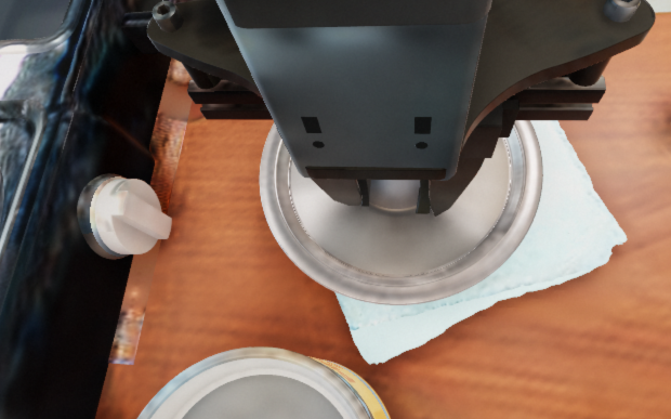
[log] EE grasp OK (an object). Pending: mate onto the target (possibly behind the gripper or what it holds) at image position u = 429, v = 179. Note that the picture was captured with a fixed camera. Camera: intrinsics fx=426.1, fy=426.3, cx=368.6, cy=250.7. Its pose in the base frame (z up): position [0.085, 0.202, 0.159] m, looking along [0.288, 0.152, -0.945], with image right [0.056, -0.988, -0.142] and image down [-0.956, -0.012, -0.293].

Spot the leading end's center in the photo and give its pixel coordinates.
(397, 169)

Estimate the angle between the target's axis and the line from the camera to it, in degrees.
26

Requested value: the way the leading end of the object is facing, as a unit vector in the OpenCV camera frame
[0.09, 0.28, 0.96]

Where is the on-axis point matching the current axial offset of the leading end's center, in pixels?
(429, 164)

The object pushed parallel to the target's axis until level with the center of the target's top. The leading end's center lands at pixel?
(399, 184)

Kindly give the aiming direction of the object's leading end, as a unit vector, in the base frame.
[0.01, 0.06, -1.00]

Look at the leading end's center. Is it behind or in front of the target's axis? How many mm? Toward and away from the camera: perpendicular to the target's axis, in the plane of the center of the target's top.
0.6 mm in front

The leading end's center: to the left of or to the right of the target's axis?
left

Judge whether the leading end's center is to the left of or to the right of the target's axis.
left

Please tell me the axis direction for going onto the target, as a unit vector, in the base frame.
[0.00, 0.00, -1.00]

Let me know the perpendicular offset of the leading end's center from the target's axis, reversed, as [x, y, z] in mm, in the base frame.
[1.9, -11.7, 0.0]

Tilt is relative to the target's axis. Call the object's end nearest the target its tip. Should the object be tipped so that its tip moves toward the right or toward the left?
Its tip should move toward the right.

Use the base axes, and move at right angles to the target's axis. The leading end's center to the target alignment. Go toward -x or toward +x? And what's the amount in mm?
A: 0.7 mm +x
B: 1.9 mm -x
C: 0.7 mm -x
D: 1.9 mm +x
D

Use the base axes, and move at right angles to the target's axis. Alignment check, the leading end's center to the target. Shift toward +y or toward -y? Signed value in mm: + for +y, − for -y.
-11.7
